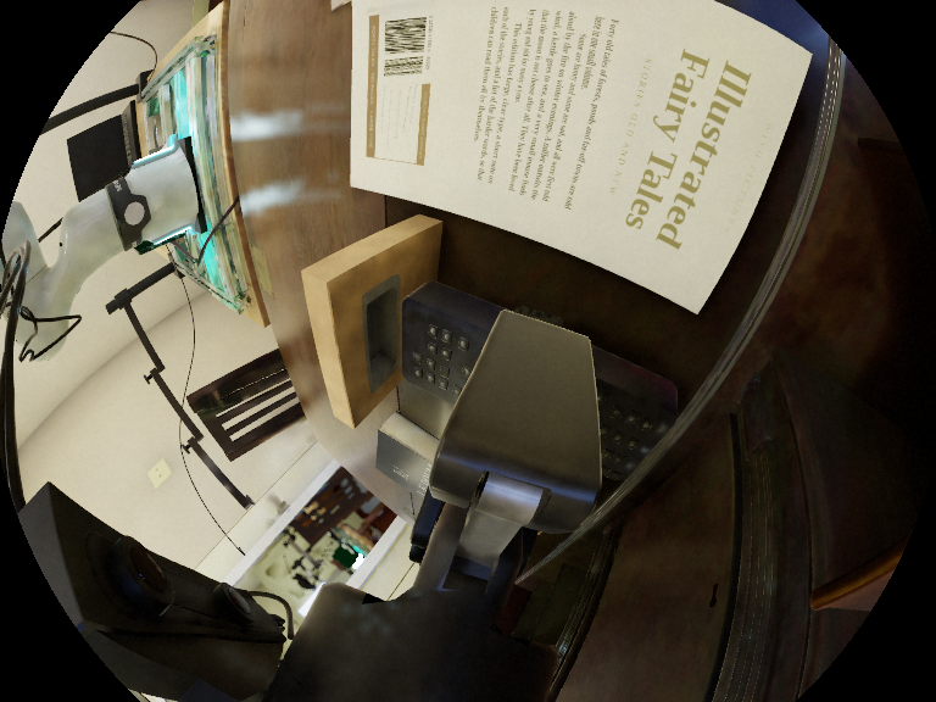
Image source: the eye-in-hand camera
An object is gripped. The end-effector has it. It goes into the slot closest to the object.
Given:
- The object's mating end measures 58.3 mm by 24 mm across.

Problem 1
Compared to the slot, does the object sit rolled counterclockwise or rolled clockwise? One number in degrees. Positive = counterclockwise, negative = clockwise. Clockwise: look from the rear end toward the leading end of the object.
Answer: -1

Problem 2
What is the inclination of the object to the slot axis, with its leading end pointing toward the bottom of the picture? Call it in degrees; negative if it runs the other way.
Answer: 1

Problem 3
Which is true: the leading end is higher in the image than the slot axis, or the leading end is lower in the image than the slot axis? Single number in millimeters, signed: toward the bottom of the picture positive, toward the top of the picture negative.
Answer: -10.9

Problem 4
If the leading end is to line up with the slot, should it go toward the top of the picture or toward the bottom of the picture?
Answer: down

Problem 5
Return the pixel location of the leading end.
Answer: (412, 330)

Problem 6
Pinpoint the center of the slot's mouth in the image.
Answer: (383, 338)

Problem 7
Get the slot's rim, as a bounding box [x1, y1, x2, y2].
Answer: [365, 284, 397, 385]

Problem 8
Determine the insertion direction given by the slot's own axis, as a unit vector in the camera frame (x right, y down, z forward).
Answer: [-0.87, -0.41, 0.27]

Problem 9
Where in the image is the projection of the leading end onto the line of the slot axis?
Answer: (405, 349)

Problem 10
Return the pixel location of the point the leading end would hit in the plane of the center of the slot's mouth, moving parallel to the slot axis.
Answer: (390, 319)

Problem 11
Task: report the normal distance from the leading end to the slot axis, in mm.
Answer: 11.2 mm
